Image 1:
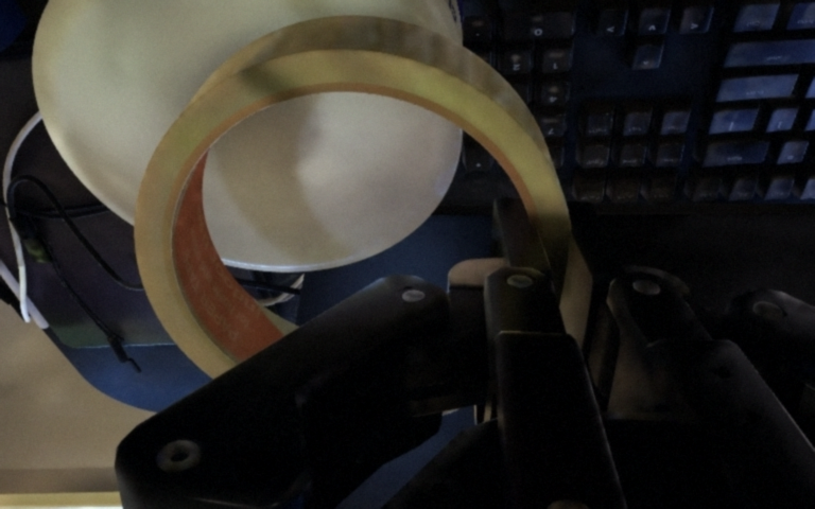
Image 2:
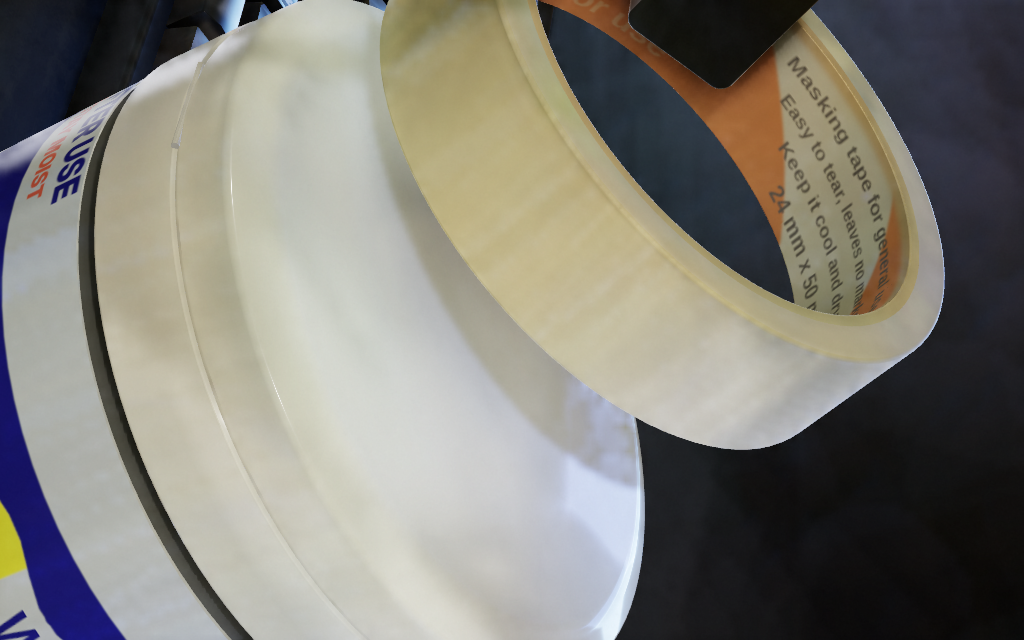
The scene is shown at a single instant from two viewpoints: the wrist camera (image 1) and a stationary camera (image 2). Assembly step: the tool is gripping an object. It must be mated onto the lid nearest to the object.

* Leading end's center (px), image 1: (362, 211)
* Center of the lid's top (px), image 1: (248, 145)
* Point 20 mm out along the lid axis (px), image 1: (232, 200)
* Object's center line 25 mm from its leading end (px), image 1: (353, 266)
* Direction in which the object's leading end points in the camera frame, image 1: [0.03, -0.52, 0.86]
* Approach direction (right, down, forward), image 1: [0.05, -0.74, 0.67]
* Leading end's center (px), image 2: (615, 192)
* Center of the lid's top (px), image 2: (482, 313)
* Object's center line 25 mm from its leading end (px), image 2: (726, 98)
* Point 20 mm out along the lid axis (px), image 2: (596, 265)
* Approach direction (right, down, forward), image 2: [-0.83, 0.34, 0.44]
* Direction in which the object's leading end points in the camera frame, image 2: [-0.64, 0.54, 0.55]
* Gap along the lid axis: 14.9 mm
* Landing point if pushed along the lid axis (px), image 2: (535, 226)
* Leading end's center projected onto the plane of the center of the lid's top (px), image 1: (367, 170)

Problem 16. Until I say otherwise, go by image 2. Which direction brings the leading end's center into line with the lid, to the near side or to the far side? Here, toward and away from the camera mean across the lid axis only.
Near side

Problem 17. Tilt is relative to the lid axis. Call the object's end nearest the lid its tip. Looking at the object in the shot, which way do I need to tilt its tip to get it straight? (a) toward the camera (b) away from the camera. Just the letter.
a

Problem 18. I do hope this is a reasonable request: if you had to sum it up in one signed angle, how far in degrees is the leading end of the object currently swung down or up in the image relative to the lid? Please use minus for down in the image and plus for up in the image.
-15°

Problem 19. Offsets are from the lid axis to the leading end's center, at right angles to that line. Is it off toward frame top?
Yes

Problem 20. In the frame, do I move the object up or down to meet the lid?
down
